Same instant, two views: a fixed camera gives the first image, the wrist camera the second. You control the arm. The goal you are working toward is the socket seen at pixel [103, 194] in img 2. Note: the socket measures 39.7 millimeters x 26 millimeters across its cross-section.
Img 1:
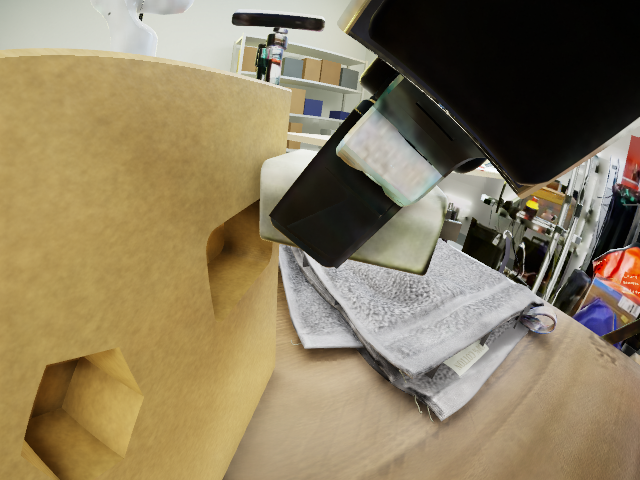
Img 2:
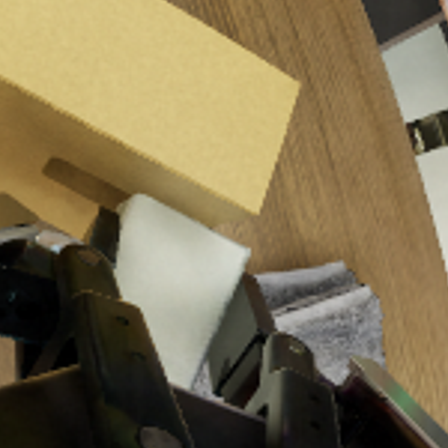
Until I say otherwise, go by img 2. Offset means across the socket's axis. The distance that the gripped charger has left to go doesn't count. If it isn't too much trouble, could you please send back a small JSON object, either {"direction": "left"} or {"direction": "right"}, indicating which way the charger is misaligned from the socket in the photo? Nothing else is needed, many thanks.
{"direction": "right"}
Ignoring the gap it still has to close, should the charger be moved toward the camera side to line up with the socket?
No
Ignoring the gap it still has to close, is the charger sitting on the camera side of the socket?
Yes
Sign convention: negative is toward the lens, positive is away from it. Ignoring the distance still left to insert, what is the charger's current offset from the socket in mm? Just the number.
-5.5
